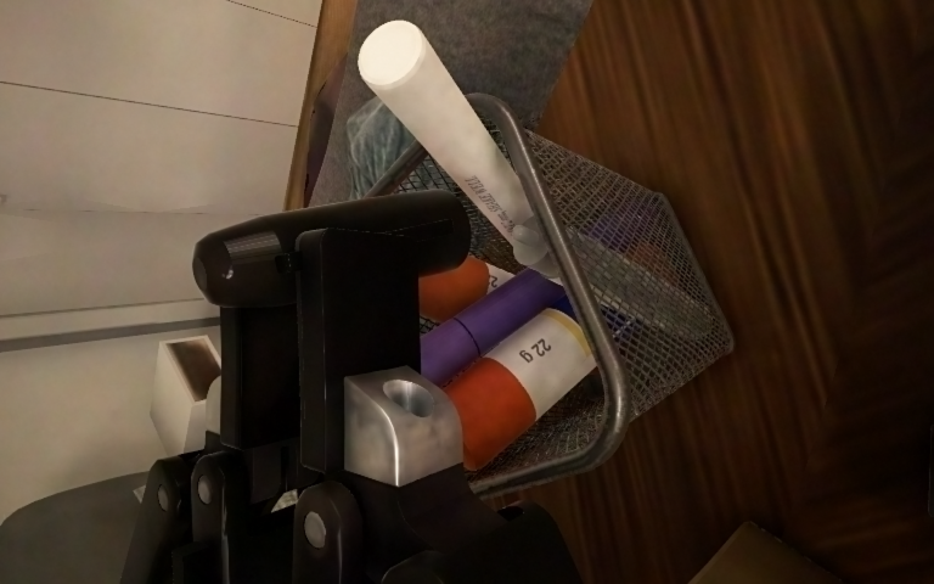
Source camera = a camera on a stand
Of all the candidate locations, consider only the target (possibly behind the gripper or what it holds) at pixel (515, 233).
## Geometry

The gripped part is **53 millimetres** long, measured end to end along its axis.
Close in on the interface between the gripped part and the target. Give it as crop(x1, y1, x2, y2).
crop(410, 100, 590, 280)
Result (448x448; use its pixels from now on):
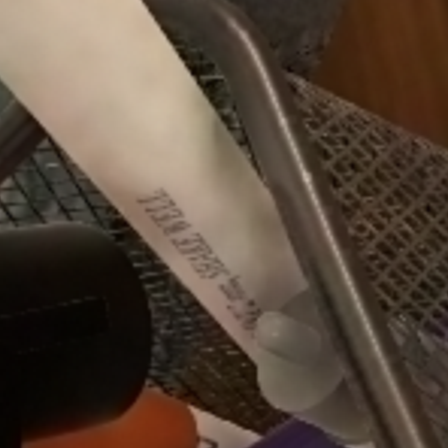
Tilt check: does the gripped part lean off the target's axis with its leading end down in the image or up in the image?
up
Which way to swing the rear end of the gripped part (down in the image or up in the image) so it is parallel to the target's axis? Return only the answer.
up
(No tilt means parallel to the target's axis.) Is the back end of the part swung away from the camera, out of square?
No
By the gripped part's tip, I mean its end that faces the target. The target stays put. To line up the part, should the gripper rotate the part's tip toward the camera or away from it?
Rotate the tip 4° toward the camera.
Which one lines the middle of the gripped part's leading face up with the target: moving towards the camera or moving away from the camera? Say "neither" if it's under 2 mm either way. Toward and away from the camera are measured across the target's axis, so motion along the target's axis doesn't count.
neither
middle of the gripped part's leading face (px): [78, 325]
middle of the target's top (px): [262, 331]
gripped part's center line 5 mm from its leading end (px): [37, 333]
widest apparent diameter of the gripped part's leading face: 208 px
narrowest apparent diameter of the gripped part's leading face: 142 px
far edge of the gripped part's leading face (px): [10, 325]
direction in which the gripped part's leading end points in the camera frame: [0.68, -0.21, 0.70]
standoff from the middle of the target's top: 24.9 mm
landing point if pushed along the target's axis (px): [263, 330]
